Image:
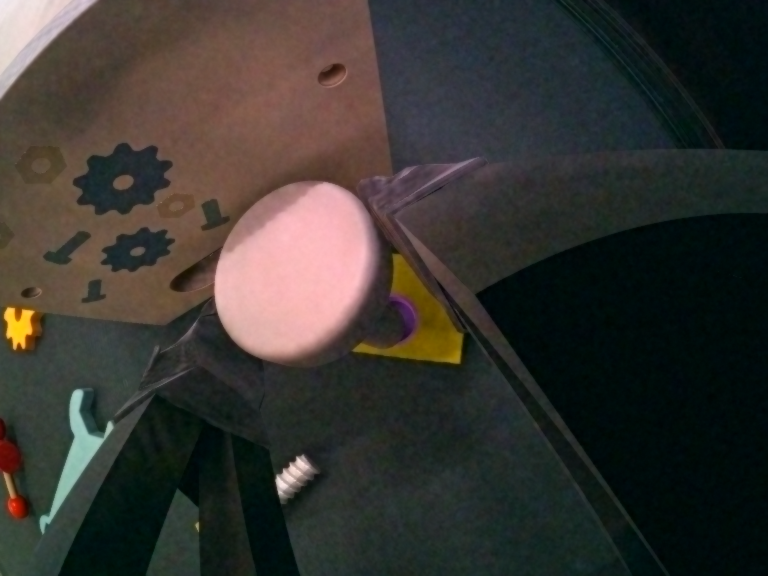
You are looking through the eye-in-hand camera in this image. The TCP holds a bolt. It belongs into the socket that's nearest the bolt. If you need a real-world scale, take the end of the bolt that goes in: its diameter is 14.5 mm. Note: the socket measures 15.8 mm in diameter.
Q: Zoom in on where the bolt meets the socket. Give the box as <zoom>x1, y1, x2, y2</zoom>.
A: <zoom>280, 240, 430, 390</zoom>
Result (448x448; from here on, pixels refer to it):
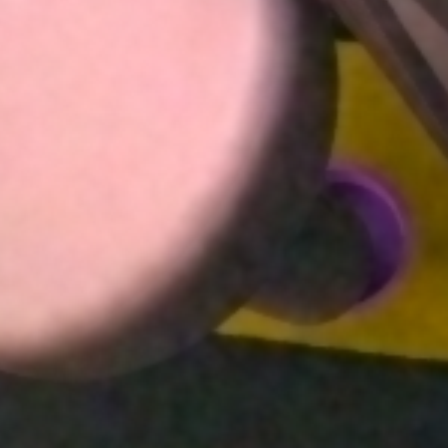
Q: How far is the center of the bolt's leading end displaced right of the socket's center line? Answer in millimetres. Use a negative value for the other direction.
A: -1.8
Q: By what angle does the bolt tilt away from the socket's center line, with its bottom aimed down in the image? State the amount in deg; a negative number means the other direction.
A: +10
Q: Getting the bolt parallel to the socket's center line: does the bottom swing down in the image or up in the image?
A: Up
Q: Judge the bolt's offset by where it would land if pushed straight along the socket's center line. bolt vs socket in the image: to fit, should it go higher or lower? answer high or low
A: high
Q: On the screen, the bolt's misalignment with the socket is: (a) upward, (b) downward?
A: (b) downward
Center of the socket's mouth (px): (334, 237)
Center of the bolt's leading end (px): (310, 260)
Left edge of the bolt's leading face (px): (247, 264)
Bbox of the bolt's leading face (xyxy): [247, 196, 375, 327]
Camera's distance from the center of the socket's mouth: 12.2 cm
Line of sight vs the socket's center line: 4°
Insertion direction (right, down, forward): [0.08, 0.14, 0.99]
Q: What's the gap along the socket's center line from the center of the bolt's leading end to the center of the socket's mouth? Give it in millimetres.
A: Can't tell exactly from nearly end-on: probably 3 to 16 mm. A side view would settle it.
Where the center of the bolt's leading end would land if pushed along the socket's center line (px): (318, 264)
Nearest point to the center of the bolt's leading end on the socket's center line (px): (328, 231)
